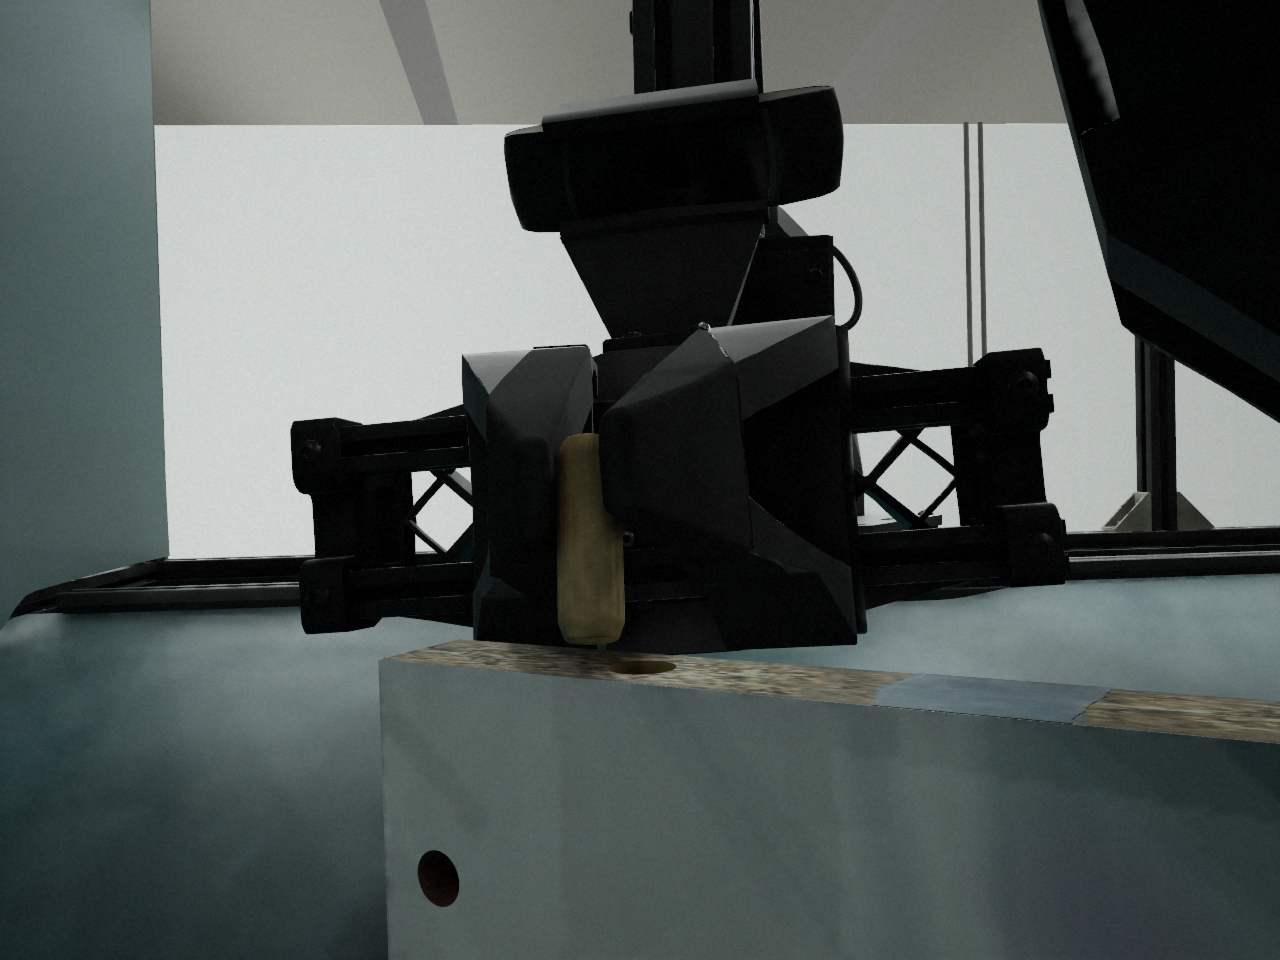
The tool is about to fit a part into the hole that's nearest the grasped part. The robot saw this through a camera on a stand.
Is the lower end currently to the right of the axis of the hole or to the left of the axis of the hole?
Left

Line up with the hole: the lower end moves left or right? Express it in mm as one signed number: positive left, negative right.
-5.8

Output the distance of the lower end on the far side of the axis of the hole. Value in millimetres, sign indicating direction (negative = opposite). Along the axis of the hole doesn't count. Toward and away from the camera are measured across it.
-2.7

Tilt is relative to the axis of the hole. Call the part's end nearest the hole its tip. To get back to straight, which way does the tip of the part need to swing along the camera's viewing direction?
Away from the camera

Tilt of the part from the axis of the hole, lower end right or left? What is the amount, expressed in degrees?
0 deg
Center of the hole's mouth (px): (642, 667)
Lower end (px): (592, 641)
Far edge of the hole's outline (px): (641, 660)
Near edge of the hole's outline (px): (643, 675)
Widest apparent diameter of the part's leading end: 62 px
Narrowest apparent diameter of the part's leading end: 10 px
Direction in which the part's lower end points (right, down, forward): [0.04, 0.94, -0.33]
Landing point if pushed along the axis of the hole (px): (592, 674)
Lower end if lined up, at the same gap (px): (641, 635)
